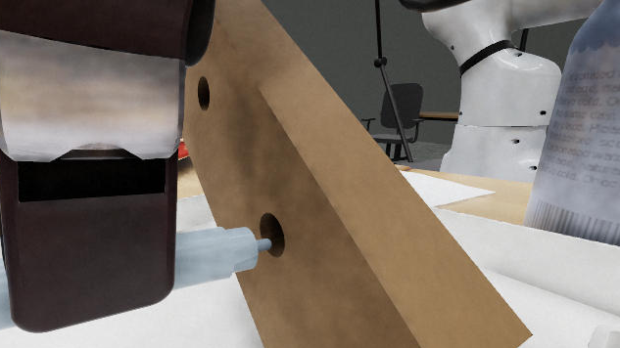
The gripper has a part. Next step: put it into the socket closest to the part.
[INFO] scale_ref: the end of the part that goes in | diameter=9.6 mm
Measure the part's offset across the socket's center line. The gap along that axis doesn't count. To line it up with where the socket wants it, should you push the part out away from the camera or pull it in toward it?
Pull in
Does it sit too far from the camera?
Yes.
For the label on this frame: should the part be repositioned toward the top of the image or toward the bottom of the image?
Top
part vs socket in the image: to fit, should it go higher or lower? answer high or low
high
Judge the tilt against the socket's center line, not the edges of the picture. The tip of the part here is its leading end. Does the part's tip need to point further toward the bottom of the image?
No
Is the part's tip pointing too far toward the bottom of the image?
Yes
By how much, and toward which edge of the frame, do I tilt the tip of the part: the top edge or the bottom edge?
4.6° toward the top edge
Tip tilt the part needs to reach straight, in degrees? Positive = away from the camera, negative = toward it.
-3.9°
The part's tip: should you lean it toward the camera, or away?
toward
